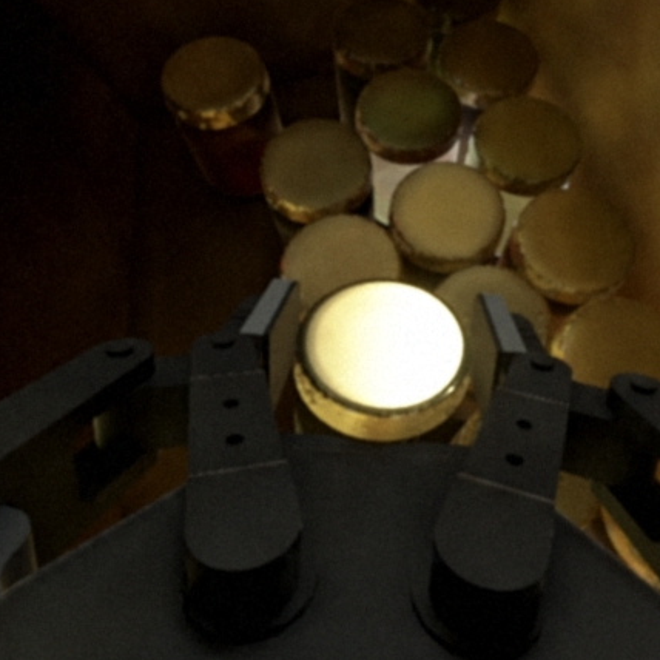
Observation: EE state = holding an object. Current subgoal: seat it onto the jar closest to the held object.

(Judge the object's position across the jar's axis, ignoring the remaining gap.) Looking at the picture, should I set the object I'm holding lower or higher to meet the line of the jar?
lower

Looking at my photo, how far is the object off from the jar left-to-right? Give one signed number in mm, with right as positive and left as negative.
+9.6 mm

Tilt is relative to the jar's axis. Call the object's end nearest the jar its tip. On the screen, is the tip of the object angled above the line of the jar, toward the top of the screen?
No
